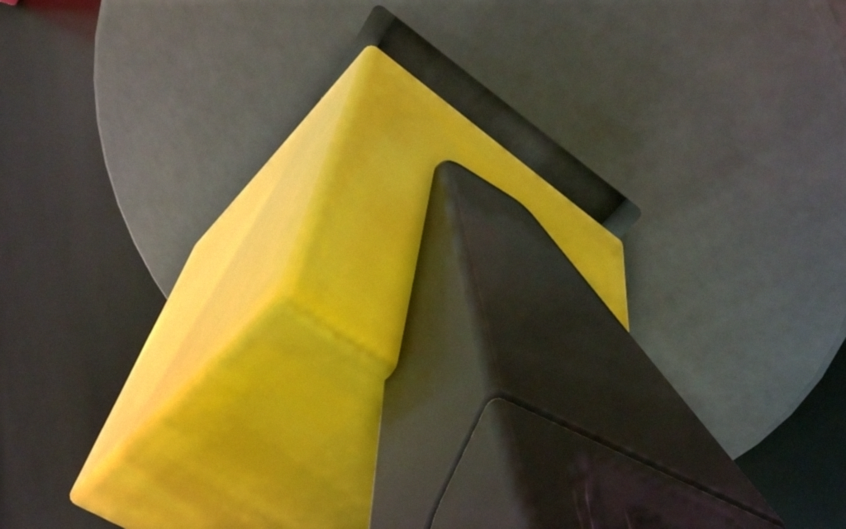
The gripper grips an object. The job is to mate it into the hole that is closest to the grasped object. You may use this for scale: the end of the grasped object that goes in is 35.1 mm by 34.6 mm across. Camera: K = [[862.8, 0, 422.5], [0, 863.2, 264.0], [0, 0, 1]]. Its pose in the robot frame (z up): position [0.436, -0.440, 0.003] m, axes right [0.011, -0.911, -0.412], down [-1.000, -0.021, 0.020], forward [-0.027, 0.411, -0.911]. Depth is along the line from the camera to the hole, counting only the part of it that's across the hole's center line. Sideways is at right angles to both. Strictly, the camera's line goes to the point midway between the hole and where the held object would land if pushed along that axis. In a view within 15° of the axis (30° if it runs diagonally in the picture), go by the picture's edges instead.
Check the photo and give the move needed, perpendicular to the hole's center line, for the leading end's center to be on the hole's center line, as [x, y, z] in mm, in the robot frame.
[-1.7, 0.8, -0.9]
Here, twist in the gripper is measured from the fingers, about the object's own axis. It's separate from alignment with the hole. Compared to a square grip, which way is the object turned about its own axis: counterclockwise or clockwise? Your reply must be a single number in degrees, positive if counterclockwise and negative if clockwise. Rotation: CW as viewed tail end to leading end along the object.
+1
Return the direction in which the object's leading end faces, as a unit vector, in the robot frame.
[0.64, 0.20, -0.74]
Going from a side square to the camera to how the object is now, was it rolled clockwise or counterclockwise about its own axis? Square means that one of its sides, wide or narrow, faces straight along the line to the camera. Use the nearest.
Clockwise
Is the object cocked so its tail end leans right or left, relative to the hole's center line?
Right
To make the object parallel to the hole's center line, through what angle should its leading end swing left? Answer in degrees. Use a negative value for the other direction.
-16
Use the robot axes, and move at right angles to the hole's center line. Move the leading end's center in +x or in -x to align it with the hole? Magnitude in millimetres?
1.7 mm -x
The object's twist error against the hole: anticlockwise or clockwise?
The twist error is clockwise.
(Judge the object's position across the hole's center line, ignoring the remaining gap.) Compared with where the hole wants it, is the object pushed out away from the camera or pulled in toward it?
Pulled in
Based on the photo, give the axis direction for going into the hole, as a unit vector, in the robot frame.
[0.49, 0.00, -0.87]
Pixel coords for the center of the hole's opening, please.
(426, 218)
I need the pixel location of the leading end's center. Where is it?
(401, 241)
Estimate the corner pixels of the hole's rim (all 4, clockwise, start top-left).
(376, 1), (646, 212), (466, 390), (249, 223)
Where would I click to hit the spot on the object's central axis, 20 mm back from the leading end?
(371, 376)
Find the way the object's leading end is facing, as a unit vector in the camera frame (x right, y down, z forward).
[0.12, -0.66, 0.74]
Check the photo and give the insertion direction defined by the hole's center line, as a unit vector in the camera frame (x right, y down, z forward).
[0.36, -0.51, 0.78]
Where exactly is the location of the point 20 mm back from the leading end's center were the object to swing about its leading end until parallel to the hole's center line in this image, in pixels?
(319, 345)
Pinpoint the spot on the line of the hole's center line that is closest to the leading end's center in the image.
(398, 255)
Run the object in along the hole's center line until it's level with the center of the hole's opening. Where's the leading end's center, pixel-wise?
(430, 204)
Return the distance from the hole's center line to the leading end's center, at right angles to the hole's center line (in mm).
2.1
